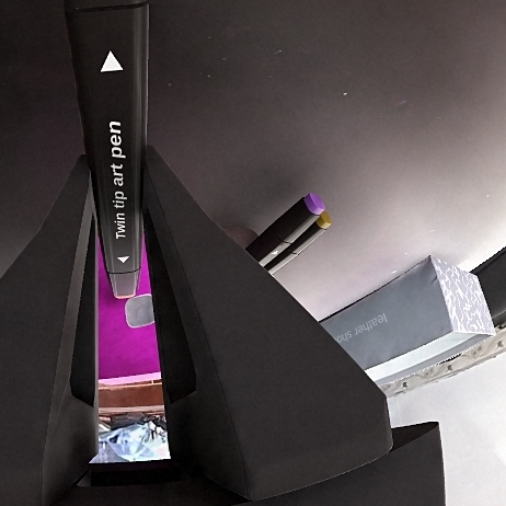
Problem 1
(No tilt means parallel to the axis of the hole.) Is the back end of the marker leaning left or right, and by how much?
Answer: Right, 21°
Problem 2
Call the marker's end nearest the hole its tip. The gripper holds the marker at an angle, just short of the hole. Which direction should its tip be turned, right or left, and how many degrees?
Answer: Right, 21 degrees
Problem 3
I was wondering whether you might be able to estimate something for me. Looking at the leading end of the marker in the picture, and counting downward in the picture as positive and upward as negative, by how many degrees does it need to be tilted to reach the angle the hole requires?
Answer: -2°
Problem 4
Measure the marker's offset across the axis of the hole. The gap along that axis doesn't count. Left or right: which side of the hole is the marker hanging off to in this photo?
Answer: right
